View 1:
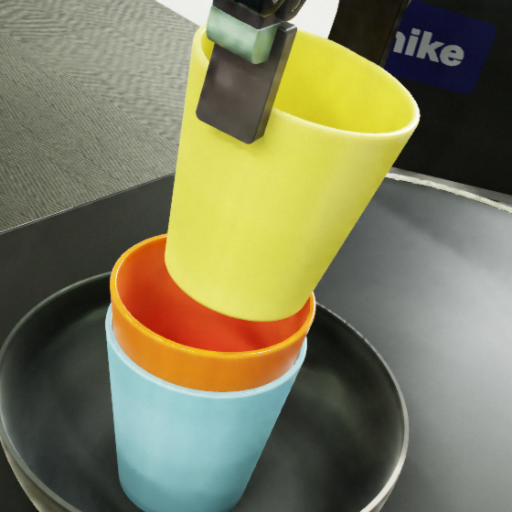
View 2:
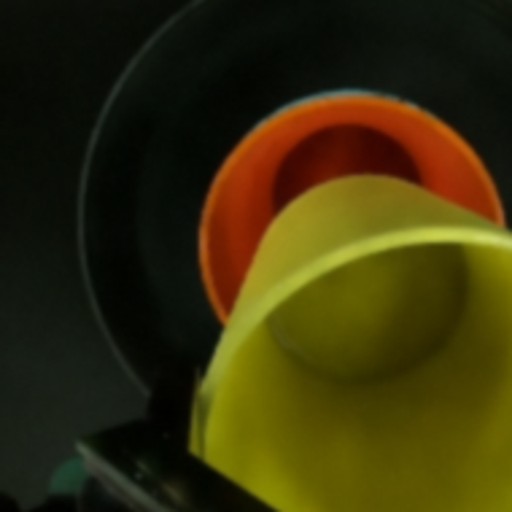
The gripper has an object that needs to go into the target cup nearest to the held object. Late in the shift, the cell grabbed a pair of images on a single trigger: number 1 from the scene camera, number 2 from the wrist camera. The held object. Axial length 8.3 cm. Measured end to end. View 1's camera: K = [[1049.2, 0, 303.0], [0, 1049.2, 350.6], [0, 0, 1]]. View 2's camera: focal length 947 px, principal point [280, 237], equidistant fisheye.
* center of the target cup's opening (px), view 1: [215, 288]
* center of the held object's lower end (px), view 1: [235, 277]
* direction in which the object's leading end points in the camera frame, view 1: [-0.33, 0.76, 0.57]
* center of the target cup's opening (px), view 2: [353, 250]
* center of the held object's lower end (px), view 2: [363, 282]
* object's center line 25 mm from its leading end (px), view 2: [377, 320]
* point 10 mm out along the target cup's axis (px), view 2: [354, 259]
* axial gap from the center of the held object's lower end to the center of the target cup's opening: 7.5 mm
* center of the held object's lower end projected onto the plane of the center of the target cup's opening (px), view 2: [362, 274]
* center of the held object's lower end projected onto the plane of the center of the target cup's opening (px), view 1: [232, 293]
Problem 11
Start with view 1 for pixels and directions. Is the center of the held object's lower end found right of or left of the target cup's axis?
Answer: right
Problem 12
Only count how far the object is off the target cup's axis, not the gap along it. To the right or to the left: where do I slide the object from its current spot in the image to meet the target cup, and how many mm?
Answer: To the left, 6.7 mm
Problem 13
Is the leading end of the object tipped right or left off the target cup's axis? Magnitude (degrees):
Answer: 8° left
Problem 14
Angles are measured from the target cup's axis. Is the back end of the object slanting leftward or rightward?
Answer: It slants rightward.
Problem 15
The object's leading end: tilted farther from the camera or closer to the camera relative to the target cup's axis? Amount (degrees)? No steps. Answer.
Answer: 2° closer
